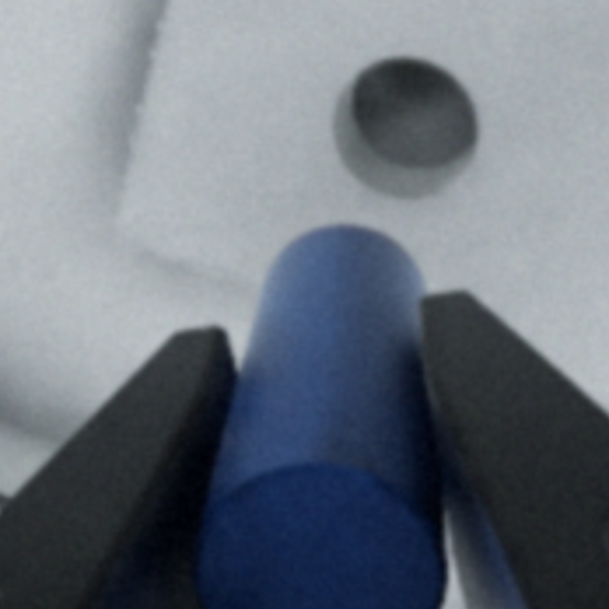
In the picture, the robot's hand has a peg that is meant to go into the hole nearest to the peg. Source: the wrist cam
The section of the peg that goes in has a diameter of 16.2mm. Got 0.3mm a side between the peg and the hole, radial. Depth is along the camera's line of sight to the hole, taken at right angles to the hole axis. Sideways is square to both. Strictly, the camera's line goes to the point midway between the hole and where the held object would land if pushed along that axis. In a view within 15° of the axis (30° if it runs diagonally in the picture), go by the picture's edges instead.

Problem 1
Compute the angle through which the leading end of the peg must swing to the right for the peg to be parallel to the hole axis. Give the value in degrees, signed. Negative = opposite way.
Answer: 7.6
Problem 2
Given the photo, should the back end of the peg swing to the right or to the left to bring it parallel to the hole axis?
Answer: Left
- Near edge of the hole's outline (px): (437, 65)
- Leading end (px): (344, 303)
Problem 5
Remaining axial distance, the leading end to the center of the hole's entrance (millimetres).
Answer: Unclear when looking along the axis: roughly 27 to 44 mm. A side view would help.
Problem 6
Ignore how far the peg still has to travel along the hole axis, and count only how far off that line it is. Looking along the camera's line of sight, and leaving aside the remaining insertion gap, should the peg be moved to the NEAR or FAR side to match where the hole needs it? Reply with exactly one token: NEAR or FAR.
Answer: NEAR
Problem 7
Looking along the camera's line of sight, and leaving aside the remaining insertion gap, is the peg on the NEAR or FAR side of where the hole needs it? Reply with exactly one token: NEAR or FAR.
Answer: FAR
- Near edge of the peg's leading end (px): (380, 230)
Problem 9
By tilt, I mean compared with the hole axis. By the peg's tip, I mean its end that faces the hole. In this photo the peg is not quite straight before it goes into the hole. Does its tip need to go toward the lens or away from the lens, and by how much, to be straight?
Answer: Toward the lens, 4.3°
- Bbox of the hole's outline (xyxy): [333, 58, 477, 198]
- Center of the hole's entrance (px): (405, 129)
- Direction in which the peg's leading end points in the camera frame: [0.08, -0.43, 0.90]
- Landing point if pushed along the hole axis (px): (391, 206)
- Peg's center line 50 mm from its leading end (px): (330, 577)
